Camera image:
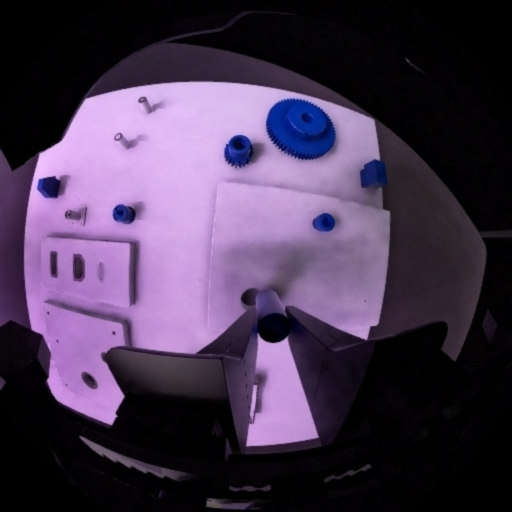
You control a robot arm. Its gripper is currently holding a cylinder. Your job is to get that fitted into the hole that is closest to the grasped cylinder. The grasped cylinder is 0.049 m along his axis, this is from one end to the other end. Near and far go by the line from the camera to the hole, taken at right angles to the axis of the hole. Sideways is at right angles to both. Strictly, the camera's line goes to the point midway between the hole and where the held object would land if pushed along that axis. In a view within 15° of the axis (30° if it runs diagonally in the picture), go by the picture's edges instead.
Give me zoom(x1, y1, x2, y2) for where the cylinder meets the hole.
zoom(230, 250, 330, 350)
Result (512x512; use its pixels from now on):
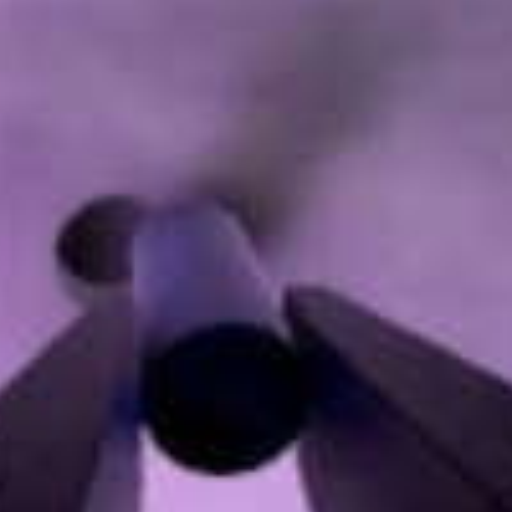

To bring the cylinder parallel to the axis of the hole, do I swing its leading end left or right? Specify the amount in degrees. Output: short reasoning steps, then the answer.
Leading end at (190, 255)
30 mm back along its center line: (208, 330)
If it were straight, that would be at (239, 324)
The difference has a component of 29.7 px left
At about 9.22 px/mm, that's 29.7 / 9.22 = 3.2 mm
Its rear end leans asin(3.2 / 30) = 6° that way, so its leading end points right
=> 6° left

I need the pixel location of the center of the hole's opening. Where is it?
(116, 255)

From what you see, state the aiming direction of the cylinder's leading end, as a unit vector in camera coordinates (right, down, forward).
[-0.01, -0.06, 1.00]

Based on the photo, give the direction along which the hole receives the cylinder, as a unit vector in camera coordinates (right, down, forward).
[-0.13, -0.04, 0.99]

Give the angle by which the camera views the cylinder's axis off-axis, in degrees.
16

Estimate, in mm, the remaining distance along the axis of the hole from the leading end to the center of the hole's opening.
Unclear from this far: probably 0 to 13 mm. A closer look would help.

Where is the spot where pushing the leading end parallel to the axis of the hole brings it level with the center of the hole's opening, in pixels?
(186, 250)
